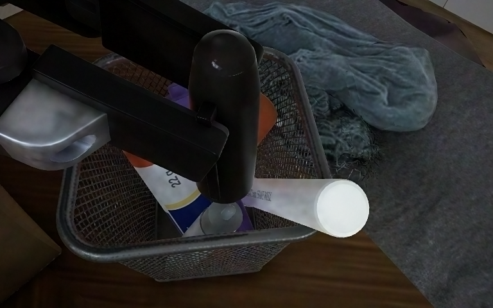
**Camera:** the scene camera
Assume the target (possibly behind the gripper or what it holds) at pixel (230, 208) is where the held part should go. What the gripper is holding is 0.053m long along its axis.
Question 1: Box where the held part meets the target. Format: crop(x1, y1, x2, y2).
crop(200, 110, 320, 230)
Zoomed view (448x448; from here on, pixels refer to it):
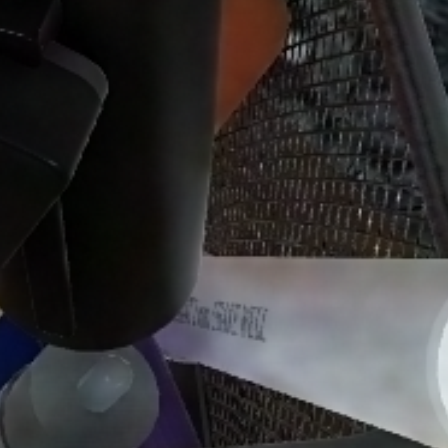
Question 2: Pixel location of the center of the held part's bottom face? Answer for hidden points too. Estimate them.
[92, 253]
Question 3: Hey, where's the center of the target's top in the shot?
[112, 368]
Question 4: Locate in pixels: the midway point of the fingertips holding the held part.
[108, 32]
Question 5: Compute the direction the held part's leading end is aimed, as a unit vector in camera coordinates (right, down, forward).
[-0.05, 0.54, 0.84]
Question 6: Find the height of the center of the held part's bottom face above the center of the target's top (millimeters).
22.2
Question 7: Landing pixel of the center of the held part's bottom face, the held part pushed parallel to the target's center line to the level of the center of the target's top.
[92, 364]
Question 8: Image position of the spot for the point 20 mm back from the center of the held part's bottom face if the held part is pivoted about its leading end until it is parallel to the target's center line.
[91, 114]
